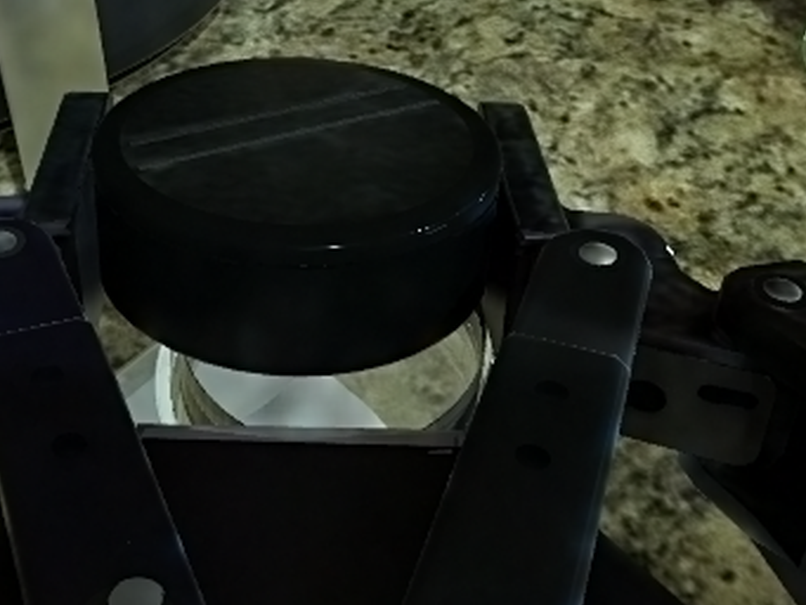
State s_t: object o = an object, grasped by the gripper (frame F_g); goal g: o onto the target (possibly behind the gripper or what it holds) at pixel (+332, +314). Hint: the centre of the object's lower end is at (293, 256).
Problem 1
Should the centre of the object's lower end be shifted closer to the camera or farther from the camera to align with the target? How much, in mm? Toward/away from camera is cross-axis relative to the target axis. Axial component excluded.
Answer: 0.7 mm closer
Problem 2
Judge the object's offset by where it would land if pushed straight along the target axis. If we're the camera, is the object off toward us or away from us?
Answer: away from us
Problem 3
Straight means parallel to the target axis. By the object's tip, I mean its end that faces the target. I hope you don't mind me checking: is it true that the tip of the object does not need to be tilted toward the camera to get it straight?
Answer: Yes
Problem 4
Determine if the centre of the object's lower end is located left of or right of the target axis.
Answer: left
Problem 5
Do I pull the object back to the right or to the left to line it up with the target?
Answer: right
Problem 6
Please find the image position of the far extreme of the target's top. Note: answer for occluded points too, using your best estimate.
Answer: (335, 194)
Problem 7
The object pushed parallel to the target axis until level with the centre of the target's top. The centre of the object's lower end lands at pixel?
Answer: (292, 308)
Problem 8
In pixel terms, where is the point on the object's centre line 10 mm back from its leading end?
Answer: (294, 195)
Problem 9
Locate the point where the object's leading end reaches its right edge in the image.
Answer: (486, 264)
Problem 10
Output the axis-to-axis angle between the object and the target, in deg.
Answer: 17
